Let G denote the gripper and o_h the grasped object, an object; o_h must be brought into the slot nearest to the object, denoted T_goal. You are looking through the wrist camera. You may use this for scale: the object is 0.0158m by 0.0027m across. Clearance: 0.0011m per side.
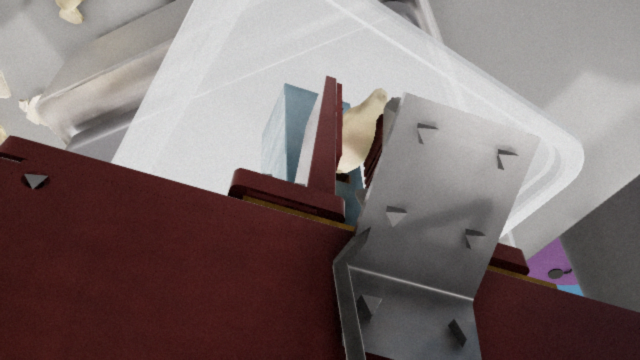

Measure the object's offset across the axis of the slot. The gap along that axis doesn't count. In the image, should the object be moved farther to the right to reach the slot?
No

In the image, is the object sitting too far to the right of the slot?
Yes

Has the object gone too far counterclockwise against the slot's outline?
No

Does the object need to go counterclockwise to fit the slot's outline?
Yes

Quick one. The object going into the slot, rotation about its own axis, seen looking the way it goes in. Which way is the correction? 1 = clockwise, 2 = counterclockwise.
2

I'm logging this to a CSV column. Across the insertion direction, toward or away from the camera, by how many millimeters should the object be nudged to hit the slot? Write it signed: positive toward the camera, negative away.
1.6

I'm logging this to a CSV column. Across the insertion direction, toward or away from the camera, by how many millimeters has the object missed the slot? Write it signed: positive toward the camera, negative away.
-1.6

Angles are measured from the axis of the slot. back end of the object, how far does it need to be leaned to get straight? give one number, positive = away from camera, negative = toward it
-8°

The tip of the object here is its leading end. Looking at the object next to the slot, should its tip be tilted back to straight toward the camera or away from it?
Its tip should be tilted back away from the camera.
